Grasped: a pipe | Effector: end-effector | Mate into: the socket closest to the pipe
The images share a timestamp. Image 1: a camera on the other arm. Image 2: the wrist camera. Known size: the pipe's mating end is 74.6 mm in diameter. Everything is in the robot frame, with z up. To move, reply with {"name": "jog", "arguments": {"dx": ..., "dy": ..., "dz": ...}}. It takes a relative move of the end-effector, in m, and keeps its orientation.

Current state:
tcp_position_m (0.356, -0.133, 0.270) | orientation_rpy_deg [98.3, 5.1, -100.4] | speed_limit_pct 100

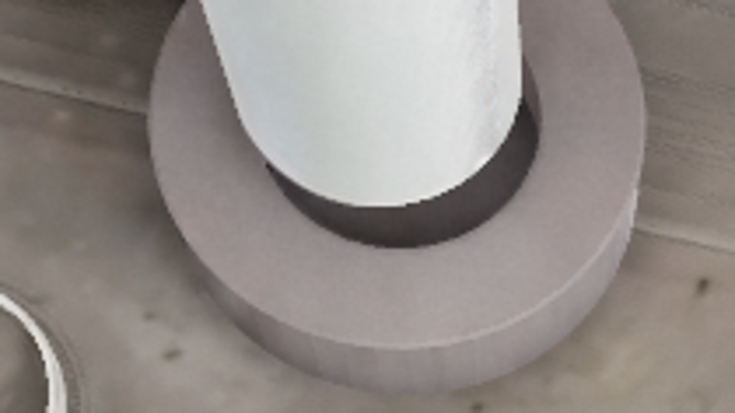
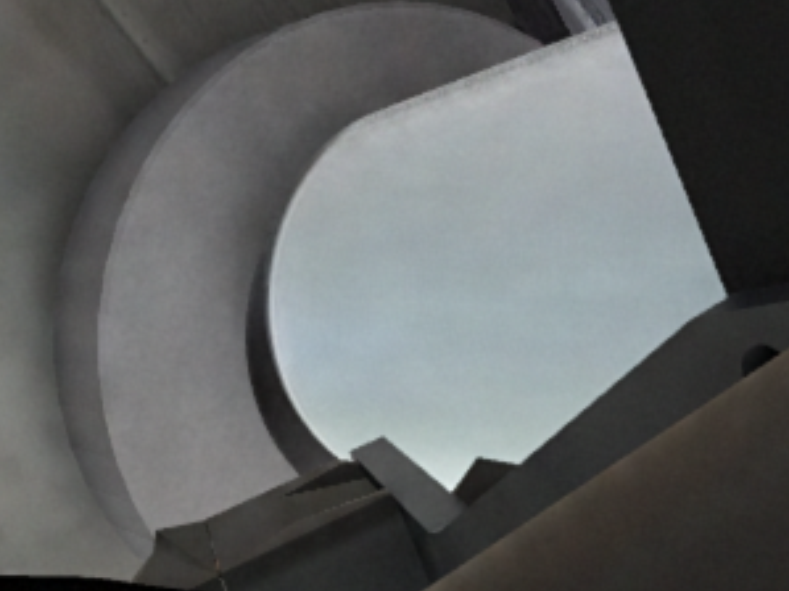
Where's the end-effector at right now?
(0.356, -0.133, 0.270)
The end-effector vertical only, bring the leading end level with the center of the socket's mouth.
{"name": "jog", "arguments": {"dx": 0.000, "dy": 0.000, "dz": -0.008}}
